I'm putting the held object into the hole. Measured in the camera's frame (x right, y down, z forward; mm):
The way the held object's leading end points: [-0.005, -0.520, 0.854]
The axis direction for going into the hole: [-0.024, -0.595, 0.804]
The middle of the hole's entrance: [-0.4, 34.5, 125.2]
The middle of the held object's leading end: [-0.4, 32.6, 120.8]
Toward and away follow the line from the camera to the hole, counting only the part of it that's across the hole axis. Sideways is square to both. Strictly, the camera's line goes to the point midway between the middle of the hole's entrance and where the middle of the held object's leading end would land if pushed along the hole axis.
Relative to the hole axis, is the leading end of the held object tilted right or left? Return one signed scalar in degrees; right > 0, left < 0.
+1
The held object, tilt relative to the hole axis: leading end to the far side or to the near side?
Far side
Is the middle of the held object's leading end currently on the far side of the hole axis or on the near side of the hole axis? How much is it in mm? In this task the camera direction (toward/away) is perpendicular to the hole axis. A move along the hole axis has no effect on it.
Near side, 4.1 mm
